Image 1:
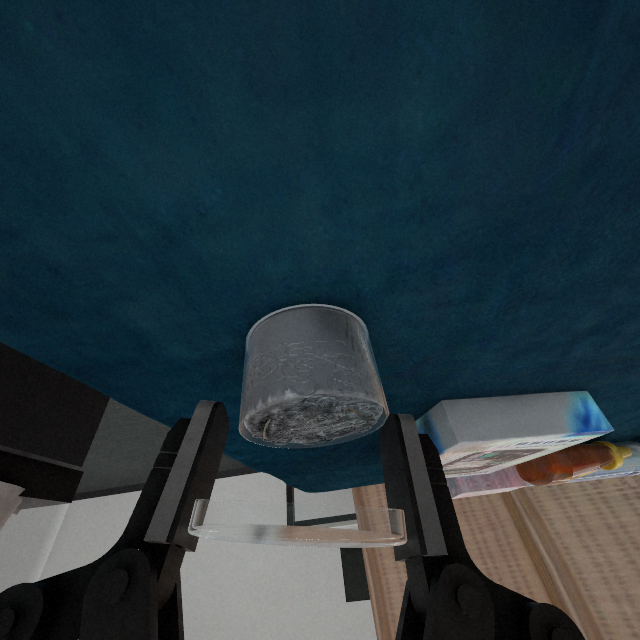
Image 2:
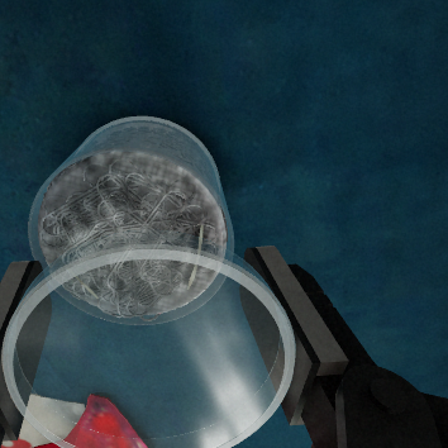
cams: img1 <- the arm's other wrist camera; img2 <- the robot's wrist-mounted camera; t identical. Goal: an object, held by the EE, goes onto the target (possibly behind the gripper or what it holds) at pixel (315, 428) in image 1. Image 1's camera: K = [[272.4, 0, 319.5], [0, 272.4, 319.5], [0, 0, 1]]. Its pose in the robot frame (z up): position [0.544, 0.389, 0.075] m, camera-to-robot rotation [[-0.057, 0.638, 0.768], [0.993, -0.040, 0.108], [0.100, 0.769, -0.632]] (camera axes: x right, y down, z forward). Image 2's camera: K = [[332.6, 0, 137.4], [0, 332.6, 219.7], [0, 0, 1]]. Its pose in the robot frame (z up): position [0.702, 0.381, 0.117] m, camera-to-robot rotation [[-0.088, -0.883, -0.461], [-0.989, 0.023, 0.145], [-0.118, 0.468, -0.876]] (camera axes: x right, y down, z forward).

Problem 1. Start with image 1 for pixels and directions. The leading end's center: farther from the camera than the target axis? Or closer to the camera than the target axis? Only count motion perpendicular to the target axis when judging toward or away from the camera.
Closer
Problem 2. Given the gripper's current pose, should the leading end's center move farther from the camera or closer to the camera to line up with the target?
Farther
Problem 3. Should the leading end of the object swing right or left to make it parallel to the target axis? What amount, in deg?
8° left
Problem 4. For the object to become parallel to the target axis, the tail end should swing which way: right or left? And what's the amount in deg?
8° right
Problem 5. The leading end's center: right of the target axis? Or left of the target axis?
Left
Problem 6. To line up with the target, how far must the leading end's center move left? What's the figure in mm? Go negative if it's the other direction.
-7
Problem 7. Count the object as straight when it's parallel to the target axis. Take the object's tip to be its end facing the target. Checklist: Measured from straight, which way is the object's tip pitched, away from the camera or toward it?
The tip is pitched 4° toward the camera.
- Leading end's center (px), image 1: (300,505)
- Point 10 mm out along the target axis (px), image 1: (318,456)
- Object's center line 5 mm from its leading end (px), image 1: (299,526)
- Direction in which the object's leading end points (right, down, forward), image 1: [0.04, -0.82, 0.57]
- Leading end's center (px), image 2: (147,350)
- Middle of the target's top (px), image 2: (127,250)
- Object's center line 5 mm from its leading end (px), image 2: (148,368)
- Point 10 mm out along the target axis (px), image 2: (122,272)
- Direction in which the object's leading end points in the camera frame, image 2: [-0.01, -0.39, 0.92]
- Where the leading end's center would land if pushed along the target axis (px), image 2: (155,279)
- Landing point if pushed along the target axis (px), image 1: (296,420)
